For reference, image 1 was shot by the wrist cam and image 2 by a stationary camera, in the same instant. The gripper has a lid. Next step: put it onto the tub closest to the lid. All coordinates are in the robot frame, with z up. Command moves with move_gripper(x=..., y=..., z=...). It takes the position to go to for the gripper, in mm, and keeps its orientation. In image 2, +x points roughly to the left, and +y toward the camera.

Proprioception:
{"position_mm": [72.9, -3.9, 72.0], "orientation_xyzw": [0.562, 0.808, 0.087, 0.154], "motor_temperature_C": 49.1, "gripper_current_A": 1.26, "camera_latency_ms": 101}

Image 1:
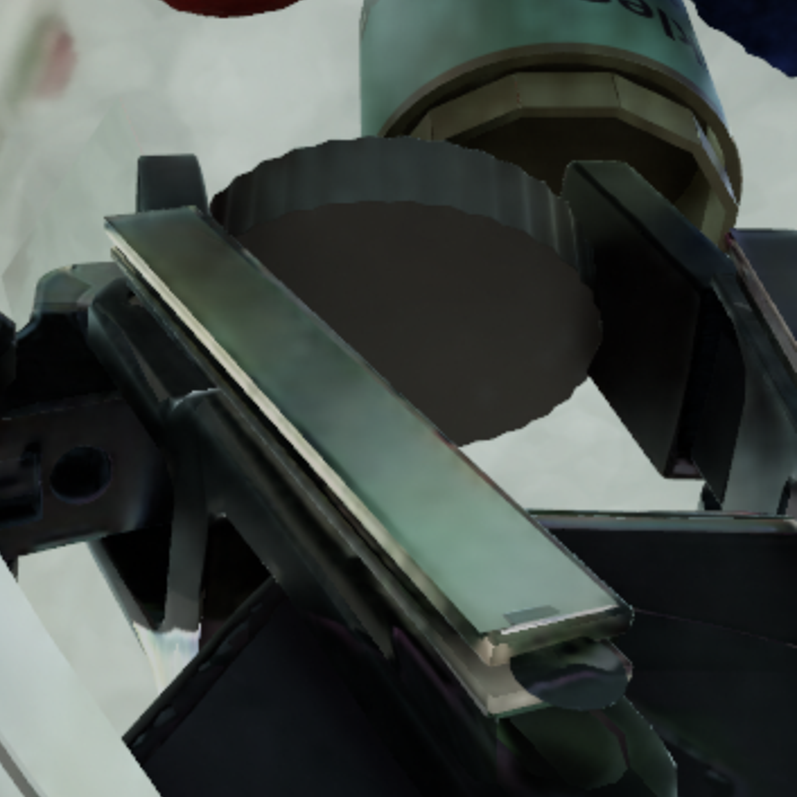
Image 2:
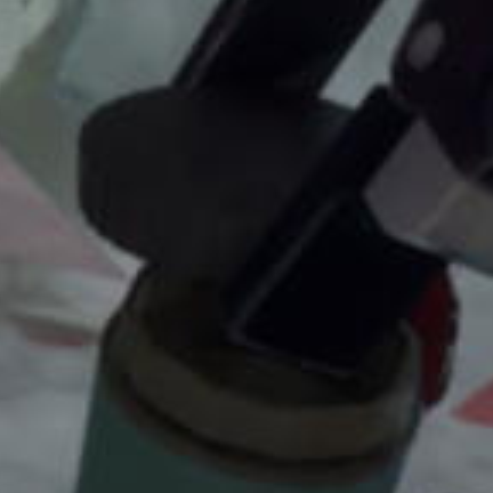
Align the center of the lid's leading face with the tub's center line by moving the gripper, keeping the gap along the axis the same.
move_gripper(x=64.7, y=15.3, z=72.0)
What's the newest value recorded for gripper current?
1.26 A
